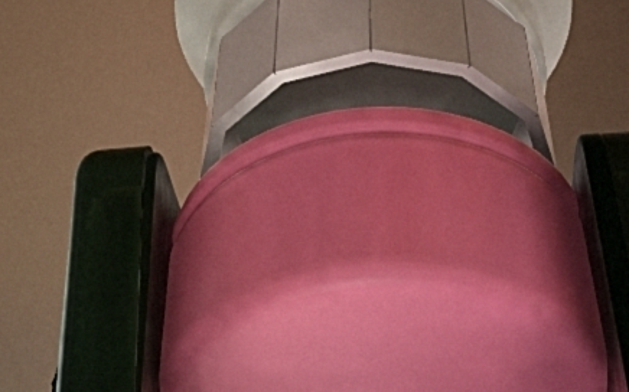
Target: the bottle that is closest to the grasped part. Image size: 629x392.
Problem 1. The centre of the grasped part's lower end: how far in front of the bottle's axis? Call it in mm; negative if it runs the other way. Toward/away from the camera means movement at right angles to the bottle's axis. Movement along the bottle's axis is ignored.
-6
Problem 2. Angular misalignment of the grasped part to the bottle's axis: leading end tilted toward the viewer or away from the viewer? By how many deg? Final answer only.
Away, 1°
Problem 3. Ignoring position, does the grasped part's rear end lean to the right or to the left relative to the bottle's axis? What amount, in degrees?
Right, 1°
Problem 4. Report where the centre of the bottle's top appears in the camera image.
(377, 184)
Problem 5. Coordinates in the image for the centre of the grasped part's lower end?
(379, 251)
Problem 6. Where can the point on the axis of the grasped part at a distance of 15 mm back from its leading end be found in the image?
(384, 385)
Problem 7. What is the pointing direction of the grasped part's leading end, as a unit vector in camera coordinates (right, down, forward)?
[-0.01, -0.64, 0.76]
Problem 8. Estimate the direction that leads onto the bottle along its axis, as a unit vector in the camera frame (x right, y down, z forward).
[0.00, -0.66, 0.75]
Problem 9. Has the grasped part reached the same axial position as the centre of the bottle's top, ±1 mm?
No
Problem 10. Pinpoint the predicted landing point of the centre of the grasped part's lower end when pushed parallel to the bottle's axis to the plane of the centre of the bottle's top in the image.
(379, 225)
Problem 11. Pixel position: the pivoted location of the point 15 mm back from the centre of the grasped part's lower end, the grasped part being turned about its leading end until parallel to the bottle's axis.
(383, 386)
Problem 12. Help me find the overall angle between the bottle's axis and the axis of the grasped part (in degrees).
1°
